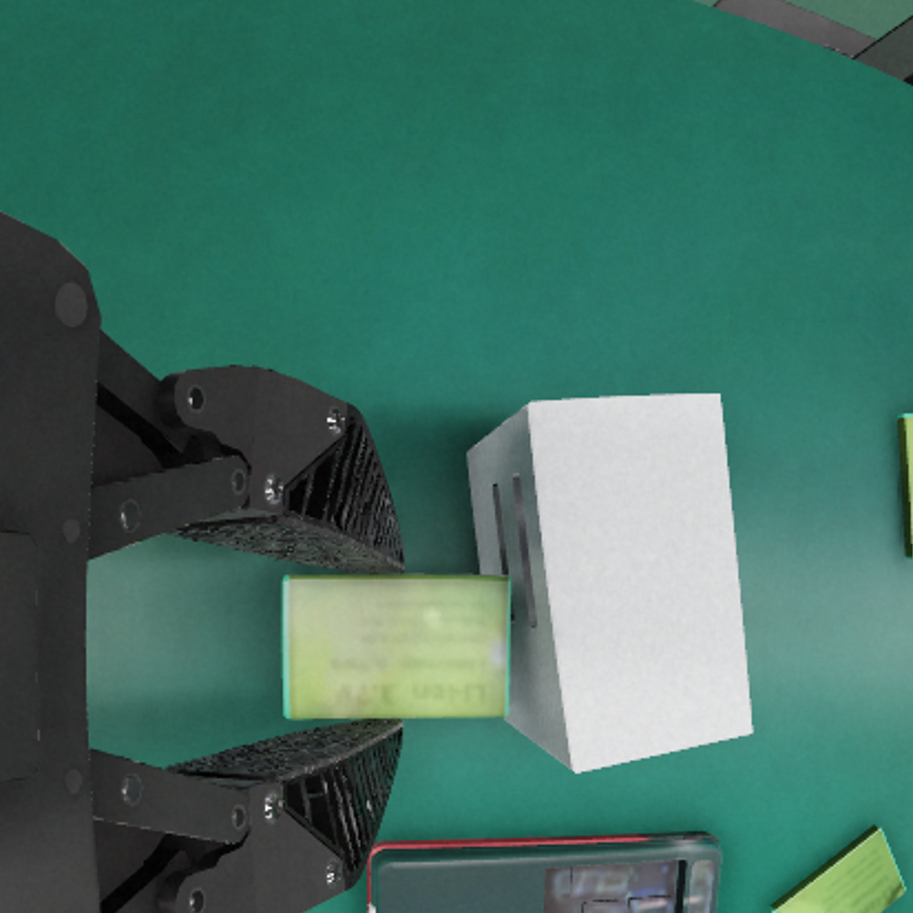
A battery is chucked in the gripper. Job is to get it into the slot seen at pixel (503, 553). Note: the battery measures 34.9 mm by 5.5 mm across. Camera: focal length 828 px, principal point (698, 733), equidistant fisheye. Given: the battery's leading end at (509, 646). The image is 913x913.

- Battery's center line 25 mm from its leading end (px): (408, 646)
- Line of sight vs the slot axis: 77°
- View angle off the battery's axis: 84°
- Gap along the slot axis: 5 mm
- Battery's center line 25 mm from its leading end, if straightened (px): (410, 664)
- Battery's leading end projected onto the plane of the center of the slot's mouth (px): (527, 643)
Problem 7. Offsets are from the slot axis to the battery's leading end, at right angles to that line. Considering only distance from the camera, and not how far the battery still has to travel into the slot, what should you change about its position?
Move it farther from the camera
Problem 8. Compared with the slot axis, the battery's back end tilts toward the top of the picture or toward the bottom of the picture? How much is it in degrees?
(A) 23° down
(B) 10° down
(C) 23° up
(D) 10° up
D
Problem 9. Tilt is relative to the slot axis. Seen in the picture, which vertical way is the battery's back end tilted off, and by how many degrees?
Up, 10°
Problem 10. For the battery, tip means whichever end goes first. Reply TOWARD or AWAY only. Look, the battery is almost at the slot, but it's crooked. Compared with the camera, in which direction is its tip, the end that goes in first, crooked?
TOWARD
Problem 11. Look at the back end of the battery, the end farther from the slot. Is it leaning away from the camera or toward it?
Away
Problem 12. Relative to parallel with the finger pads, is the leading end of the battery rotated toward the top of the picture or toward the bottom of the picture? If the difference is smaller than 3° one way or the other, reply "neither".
neither
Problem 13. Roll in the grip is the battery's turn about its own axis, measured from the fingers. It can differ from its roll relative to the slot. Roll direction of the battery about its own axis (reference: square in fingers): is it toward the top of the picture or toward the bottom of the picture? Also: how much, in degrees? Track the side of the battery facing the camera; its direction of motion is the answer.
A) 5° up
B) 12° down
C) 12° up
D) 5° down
D
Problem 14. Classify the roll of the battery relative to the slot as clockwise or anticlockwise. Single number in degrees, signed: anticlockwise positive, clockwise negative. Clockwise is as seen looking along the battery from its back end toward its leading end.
0
